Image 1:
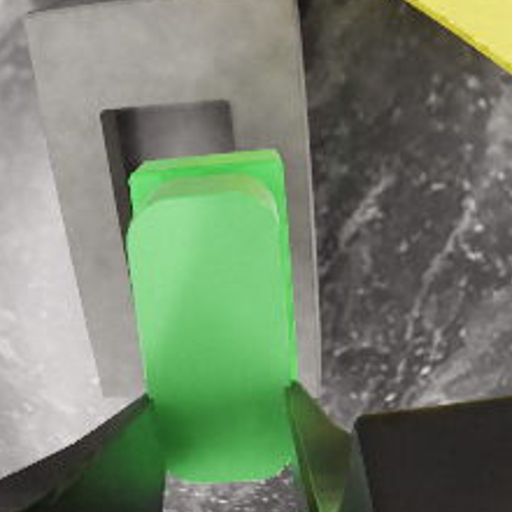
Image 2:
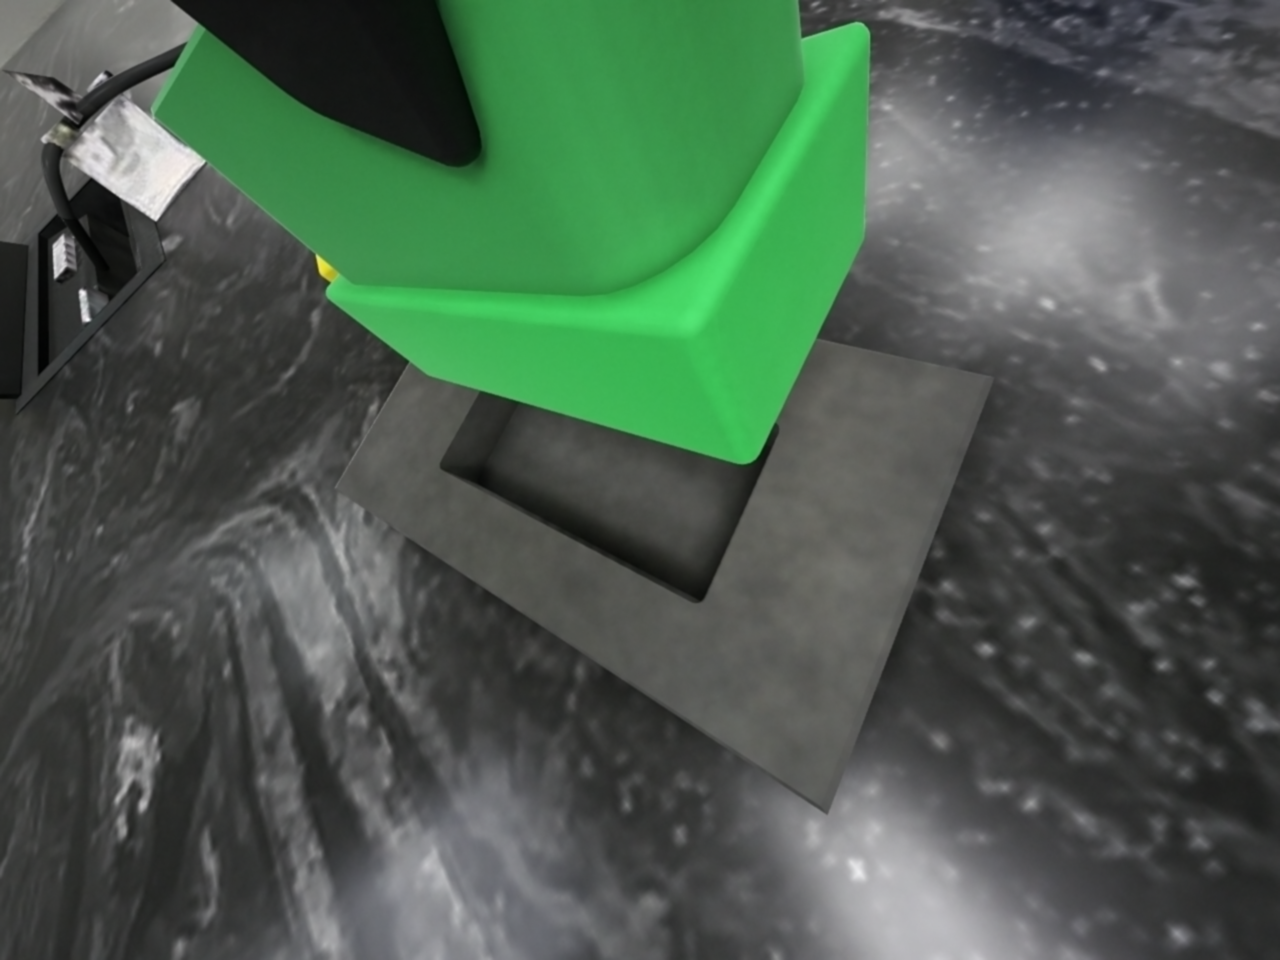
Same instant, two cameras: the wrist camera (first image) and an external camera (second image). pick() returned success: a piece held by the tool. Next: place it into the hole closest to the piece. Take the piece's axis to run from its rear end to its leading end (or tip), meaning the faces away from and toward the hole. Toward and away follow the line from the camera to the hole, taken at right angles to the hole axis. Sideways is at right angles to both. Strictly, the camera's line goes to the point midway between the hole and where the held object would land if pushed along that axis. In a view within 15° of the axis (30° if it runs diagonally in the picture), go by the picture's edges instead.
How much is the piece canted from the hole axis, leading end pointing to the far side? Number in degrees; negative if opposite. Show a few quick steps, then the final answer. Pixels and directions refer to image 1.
If it were straight, the piece would be seen about 30° from end-on
It's seen about 18° from end-on
Its rear end leans 30 - 18 = 12° to the near side, so its leading end points to the far side
Answer: 12
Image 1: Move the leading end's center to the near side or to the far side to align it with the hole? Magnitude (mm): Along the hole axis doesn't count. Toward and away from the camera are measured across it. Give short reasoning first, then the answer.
Image 1: leading end at (222, 286), hole at (180, 223)
Image 2: leading end at (595, 320), hole at (587, 448)
Let g be the gap along the axis, d the offset away from image 1's camera, and s the offset to the right in image 1
s ≈ 15.4 mm
In image 1 it looks 9.6 mm out along the axis: 0.45 g + 0.89 d - 0.08 s = 9.6
In image 2 it looks 10.9 mm out along the axis: 0.55 g - 0.83 d - 0.14 s = 10.9
Solving: g = 23.9 mm, d = 0.1 mm
Answer: Near side, 0.1 mm
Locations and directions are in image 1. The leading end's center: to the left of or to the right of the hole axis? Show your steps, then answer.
Leading end at (222, 286), hole at (180, 223)
Gap along the axis ≈ 23.9 mm
Pushed straight in, it lands at (234, 242)
Its miss has a component of 57.8 px right
Scale that way ≈ 3.75 px/mm
Offset = 57.8 / 3.75 = 15.4 mm
Answer: Right
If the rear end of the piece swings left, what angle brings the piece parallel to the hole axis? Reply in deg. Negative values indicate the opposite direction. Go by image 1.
1
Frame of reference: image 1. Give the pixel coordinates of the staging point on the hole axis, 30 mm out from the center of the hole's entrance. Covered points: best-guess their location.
(156, 277)
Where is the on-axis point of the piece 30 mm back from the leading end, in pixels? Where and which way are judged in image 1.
(217, 333)
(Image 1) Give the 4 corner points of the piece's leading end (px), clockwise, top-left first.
(141, 161), (277, 148), (296, 400), (173, 408)
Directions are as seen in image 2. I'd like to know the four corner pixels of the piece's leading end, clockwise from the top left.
(519, 248), (868, 232), (753, 469), (425, 375)
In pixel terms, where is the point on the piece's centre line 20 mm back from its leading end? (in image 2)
(502, 181)
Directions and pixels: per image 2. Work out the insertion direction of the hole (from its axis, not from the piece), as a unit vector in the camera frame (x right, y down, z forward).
[0.31, 0.28, 0.91]
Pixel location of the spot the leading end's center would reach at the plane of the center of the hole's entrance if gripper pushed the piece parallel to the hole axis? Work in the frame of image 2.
(644, 396)
